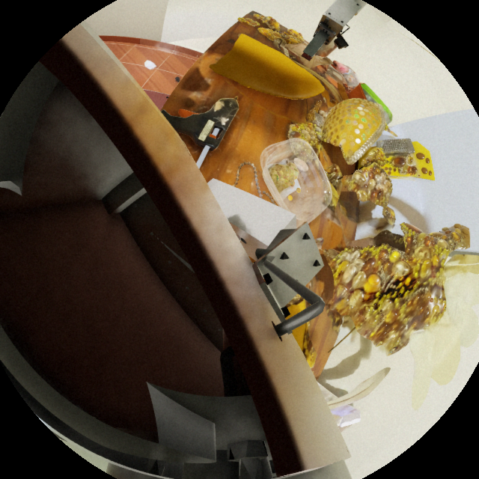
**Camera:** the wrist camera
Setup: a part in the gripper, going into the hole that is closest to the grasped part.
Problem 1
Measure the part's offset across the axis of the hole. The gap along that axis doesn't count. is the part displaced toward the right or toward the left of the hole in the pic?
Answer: toward the left
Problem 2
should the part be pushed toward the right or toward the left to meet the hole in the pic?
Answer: toward the right
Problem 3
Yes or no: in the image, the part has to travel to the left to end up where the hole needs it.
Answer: No
